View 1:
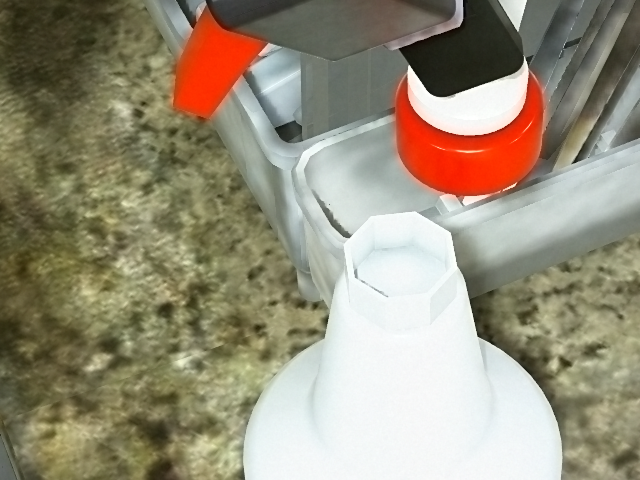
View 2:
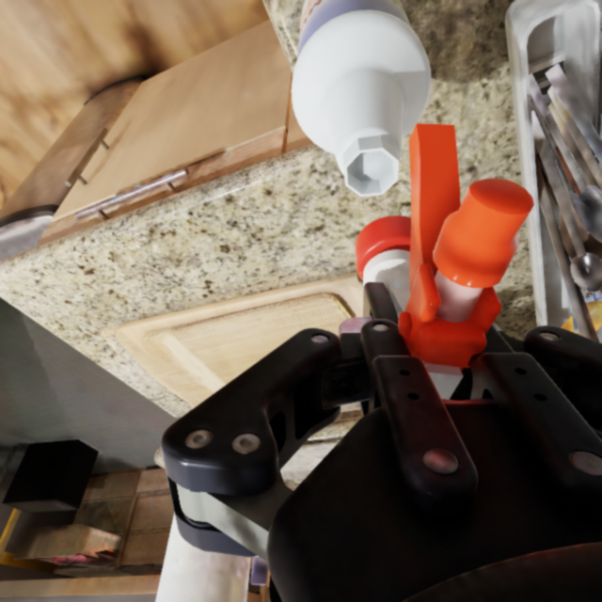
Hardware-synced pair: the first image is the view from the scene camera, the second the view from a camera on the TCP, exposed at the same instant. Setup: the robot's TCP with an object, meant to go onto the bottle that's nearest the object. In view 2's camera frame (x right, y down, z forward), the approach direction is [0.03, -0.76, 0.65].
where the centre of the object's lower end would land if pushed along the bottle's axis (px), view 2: (384, 200)
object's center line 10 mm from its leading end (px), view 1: (469, 110)
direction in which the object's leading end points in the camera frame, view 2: [0.03, -0.75, 0.66]
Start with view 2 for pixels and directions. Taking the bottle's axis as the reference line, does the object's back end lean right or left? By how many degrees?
0 degrees
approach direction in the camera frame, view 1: [0.03, 0.60, 0.80]
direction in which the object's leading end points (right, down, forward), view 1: [0.04, 0.60, 0.80]
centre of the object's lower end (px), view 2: (391, 244)
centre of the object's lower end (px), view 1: (468, 138)
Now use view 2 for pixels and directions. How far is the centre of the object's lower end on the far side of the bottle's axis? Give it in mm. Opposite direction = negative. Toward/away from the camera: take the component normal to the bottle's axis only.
17.4
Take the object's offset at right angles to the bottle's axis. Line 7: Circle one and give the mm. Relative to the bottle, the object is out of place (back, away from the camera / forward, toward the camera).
Back, away from the camera, 17.4 mm
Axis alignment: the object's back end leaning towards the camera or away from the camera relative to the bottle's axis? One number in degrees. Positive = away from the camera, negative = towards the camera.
-1
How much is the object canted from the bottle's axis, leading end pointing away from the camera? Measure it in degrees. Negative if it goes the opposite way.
1
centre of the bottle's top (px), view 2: (371, 173)
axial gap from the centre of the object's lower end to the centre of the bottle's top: 33.1 mm
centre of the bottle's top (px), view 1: (400, 256)
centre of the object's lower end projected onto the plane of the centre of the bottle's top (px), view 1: (466, 227)
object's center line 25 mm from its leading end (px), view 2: (397, 284)
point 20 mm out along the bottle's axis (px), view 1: (399, 204)
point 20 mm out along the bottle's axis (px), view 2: (374, 198)
